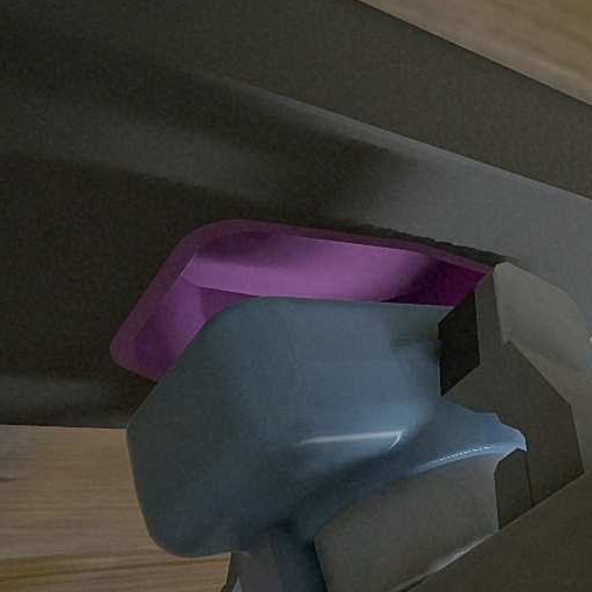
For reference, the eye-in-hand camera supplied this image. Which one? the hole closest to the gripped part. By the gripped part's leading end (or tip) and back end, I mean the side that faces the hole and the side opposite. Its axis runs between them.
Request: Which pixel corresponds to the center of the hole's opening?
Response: [350, 334]

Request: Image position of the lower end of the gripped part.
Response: [365, 372]

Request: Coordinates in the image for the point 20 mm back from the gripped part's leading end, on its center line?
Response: [402, 472]

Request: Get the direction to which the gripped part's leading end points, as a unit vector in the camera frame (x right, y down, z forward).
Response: [-0.36, -0.77, 0.53]

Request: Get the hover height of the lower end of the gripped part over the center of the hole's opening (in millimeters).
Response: 16.0

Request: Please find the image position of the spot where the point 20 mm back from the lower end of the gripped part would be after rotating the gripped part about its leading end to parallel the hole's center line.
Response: [392, 473]

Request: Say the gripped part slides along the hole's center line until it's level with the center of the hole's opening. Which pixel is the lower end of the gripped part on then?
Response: [345, 302]

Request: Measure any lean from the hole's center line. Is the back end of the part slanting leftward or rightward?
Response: It slants rightward.

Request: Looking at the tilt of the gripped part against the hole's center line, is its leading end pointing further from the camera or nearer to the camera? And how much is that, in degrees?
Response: 4° nearer

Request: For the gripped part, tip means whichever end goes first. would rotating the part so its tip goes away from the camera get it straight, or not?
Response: yes

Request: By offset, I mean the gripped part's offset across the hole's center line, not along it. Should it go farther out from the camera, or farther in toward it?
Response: Farther out from the camera, 12.7 mm.

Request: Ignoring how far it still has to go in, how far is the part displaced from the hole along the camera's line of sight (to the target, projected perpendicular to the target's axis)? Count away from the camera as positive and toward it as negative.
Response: -12.7 mm
